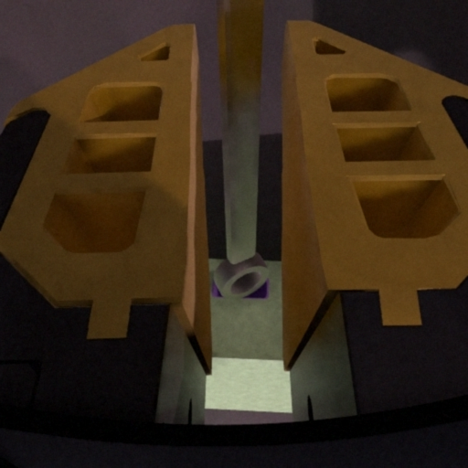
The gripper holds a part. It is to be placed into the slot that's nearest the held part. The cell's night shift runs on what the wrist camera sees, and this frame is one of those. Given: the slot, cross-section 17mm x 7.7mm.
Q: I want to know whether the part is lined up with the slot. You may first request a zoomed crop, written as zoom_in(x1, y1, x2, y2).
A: zoom_in(130, 140, 330, 340)
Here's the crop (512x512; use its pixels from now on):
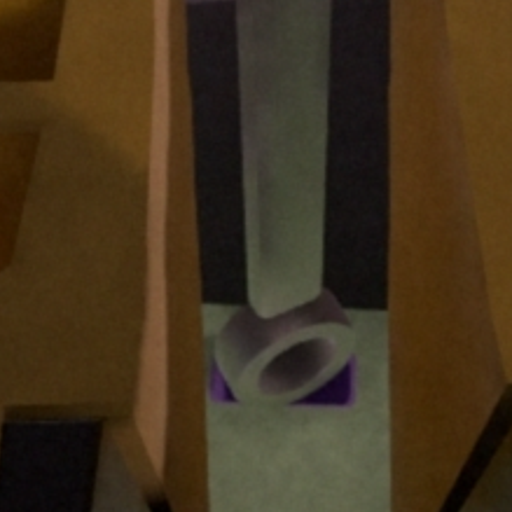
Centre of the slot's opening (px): x=283, y=376
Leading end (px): x=285, y=381
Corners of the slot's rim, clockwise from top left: x=218, y=348, x=351, y=353, x=350, y=405, x=213, y=400
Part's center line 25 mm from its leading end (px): x=284, y=264
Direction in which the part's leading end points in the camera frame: [0.01, 0.60, 0.80]
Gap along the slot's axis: 2 mm
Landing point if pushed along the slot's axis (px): x=285, y=388
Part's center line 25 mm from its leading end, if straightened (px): x=282, y=260
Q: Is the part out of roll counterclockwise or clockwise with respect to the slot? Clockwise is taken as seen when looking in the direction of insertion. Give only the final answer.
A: Counterclockwise
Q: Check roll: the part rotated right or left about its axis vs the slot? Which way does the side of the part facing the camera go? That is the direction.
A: Right
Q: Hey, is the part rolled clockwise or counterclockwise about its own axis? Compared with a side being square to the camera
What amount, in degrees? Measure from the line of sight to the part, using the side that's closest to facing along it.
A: 26 deg counterclockwise
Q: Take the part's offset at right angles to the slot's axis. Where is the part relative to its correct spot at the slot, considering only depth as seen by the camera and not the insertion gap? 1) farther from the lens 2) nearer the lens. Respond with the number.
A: 2
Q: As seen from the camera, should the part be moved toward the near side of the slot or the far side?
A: far
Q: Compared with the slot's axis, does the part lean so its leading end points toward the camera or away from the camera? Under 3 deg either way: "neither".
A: neither
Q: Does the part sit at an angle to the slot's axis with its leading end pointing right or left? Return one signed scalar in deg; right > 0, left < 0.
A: -1
